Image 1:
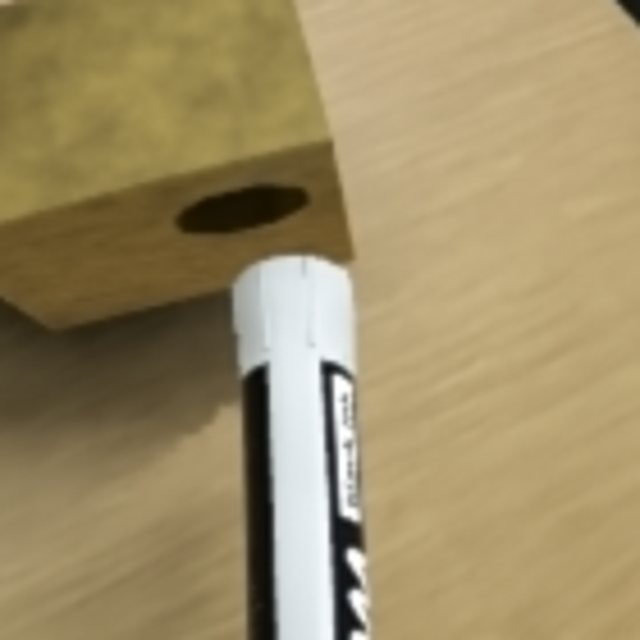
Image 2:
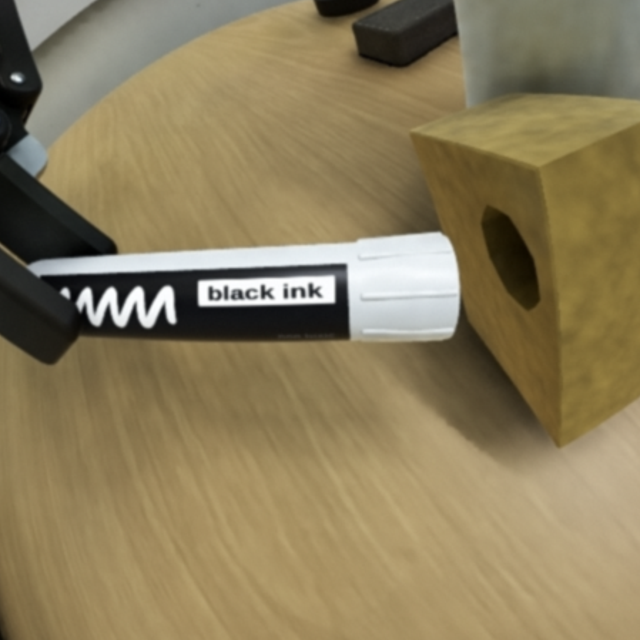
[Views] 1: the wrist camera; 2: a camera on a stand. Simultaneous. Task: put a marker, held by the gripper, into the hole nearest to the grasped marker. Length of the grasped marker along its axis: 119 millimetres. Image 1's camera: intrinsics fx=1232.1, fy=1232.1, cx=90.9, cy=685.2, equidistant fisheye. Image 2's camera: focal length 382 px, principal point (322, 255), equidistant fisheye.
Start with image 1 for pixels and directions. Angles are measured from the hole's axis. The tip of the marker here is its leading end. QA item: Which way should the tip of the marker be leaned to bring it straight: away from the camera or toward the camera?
The tip should be leaned 19° toward the camera.
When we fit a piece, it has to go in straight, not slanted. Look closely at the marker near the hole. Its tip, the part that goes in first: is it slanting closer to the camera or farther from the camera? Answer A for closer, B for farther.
B
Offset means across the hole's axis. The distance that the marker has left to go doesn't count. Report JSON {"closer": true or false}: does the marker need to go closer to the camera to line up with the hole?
{"closer": false}
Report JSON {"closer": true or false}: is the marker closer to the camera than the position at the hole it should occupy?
{"closer": true}
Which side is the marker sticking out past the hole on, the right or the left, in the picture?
right
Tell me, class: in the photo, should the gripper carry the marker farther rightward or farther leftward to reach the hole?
It should carry it farther leftward.
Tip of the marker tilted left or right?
Right
